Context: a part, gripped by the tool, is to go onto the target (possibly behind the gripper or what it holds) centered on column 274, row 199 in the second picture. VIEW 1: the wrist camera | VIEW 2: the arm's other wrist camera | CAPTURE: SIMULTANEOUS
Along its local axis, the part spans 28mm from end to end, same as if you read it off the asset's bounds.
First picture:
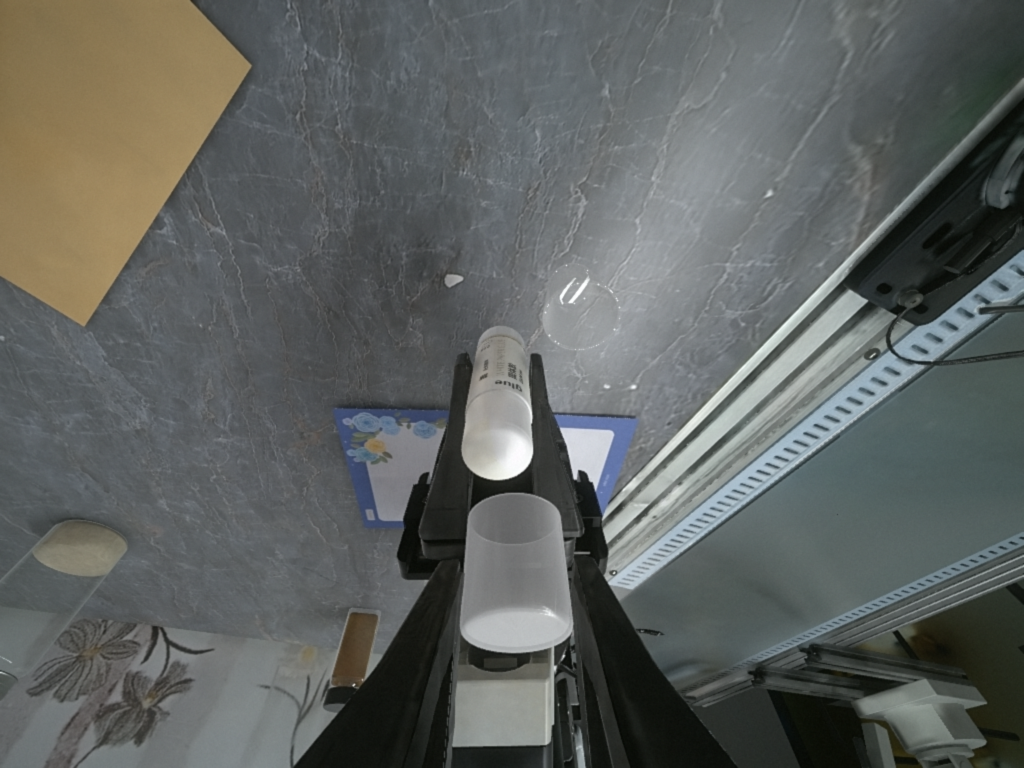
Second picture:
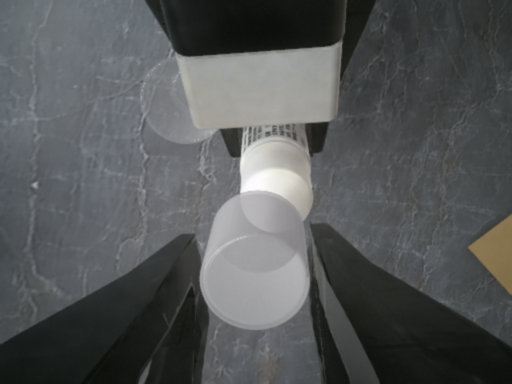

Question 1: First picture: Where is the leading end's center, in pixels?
(514, 520)

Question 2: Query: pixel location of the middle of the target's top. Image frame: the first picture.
(498, 466)

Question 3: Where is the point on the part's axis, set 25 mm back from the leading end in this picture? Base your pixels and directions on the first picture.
(516, 619)

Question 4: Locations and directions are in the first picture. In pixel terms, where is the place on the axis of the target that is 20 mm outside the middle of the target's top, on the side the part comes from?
(498, 521)

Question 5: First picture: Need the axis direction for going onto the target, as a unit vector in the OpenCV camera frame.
[-0.02, -0.62, 0.79]

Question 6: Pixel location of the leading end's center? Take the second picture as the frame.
(258, 233)

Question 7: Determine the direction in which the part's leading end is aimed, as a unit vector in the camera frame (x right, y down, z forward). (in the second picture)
[0.03, -0.34, 0.94]

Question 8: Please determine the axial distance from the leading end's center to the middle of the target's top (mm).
20.9 mm

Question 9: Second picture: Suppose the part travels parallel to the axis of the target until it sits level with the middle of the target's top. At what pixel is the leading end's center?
(260, 205)

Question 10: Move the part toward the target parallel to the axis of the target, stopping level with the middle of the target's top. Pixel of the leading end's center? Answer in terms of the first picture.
(512, 462)

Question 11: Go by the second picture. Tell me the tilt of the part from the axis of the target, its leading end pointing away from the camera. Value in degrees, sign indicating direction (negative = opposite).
0

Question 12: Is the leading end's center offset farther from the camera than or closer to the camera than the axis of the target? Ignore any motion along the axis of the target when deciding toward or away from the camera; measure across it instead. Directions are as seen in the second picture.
Farther

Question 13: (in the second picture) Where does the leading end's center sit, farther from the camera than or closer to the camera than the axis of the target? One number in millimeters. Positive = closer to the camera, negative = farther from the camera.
-2.3

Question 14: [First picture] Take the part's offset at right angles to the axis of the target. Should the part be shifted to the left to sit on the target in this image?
Yes

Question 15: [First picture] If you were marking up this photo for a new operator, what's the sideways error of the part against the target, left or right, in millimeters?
Right, 4.4 mm
